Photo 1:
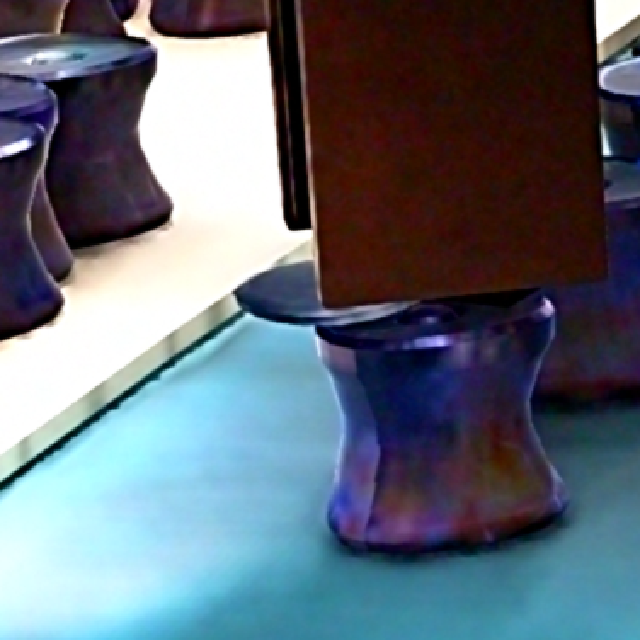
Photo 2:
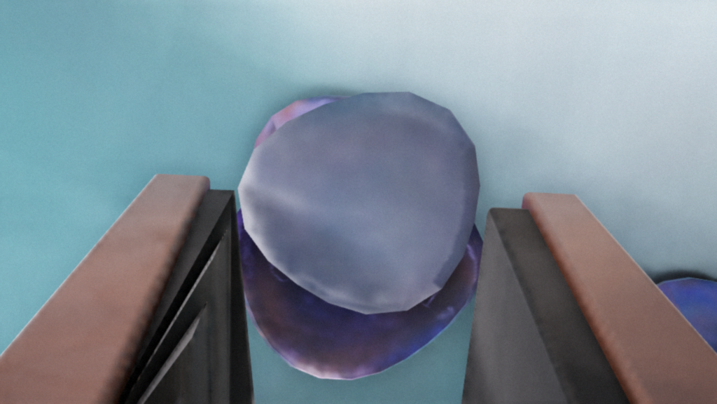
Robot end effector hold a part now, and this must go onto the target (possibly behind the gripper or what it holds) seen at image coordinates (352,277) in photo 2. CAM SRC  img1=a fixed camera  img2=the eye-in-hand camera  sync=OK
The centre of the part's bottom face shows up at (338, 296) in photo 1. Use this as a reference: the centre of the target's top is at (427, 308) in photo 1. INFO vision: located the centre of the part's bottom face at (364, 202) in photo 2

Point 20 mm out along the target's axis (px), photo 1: (413, 105)
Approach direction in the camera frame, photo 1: [0.08, 0.96, 0.27]
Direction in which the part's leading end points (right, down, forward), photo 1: [0.11, 0.96, 0.27]
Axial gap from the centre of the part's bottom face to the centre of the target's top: 1.9 mm
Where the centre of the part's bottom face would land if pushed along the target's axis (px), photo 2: (364, 193)
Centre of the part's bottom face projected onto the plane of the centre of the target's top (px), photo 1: (339, 315)

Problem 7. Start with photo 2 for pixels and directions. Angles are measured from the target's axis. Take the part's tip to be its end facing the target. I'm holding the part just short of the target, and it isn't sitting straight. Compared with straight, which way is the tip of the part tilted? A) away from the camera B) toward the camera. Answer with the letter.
A

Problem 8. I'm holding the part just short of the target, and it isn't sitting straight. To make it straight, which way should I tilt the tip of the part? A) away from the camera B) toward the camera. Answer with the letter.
B

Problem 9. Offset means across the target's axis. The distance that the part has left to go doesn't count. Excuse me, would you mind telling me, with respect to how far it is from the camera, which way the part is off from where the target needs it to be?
Too near the camera

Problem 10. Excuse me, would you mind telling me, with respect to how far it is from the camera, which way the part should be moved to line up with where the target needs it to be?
Farther from the camera

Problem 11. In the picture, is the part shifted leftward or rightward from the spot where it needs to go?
It's shifted rightward.

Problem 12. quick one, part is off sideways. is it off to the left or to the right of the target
to the right

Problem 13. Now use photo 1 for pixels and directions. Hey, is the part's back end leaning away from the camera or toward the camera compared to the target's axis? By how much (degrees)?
Toward, 0.1 degrees

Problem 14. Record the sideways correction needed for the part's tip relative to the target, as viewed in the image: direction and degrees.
Left, 1.7°

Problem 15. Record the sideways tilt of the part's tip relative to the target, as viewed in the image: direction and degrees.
Right, 1.7°
